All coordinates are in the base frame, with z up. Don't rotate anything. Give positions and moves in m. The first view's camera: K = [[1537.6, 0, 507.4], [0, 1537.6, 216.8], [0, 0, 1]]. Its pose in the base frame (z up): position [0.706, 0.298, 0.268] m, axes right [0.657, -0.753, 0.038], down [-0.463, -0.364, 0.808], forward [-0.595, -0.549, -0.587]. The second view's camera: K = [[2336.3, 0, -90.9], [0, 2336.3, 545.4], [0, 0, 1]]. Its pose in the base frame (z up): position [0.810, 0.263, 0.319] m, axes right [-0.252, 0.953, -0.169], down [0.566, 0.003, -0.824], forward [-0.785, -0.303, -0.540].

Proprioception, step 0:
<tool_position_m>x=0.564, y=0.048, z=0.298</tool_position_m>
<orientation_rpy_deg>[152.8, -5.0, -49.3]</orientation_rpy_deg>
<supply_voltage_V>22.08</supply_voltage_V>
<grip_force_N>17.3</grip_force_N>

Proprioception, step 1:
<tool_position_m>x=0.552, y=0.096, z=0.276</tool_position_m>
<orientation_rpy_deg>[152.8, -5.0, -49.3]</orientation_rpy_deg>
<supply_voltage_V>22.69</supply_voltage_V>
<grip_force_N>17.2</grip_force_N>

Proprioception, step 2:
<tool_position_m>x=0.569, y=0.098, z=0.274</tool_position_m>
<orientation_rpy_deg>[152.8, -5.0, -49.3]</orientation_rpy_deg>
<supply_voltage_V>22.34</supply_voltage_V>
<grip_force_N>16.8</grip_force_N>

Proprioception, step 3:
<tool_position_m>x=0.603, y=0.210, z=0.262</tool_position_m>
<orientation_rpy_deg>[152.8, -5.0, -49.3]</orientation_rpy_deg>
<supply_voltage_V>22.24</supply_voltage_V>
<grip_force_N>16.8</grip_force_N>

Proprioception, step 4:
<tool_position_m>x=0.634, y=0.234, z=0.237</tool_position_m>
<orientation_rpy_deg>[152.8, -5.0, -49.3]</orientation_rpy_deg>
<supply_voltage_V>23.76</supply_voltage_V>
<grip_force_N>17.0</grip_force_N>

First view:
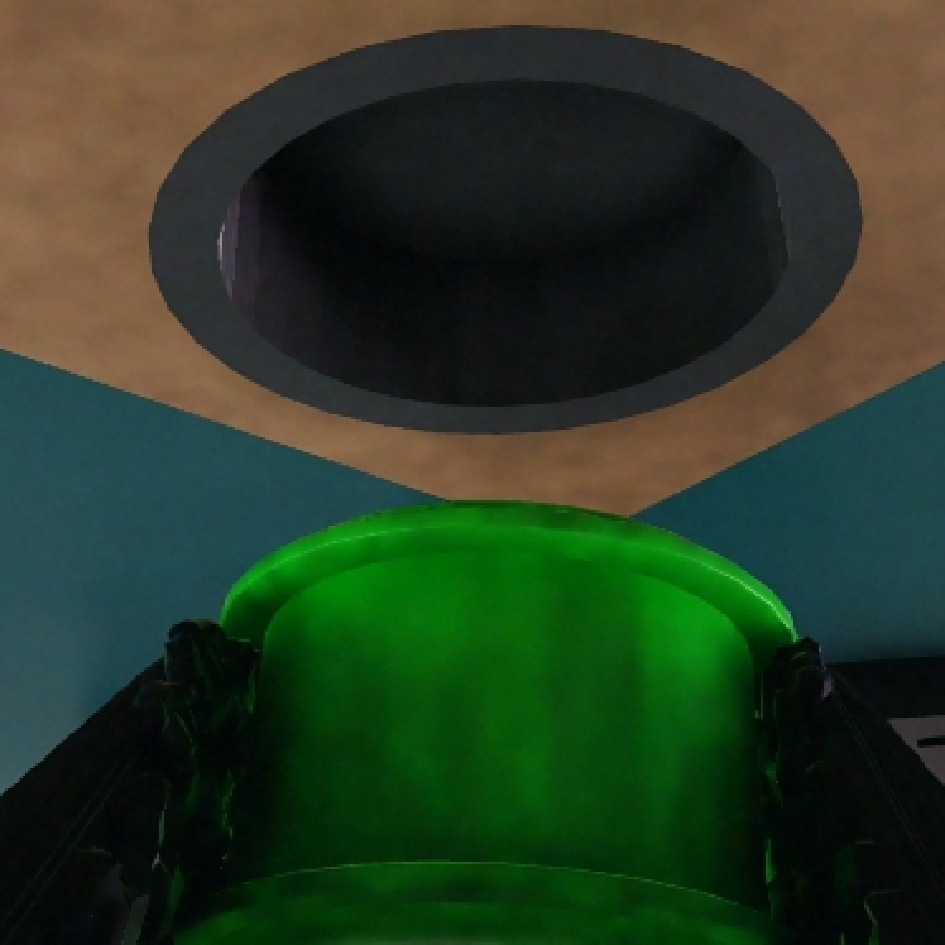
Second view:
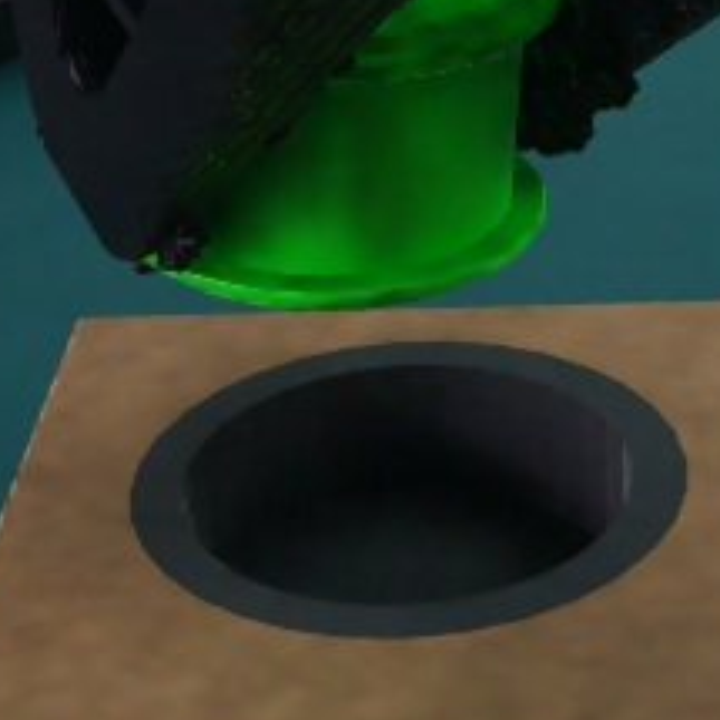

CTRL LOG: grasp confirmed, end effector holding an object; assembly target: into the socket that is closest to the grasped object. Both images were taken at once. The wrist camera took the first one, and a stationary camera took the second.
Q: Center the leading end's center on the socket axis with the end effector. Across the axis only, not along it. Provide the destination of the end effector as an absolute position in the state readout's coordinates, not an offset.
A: x=0.642, y=0.240, z=0.237

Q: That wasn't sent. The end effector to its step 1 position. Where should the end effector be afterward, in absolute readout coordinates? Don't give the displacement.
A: x=0.552, y=0.096, z=0.276
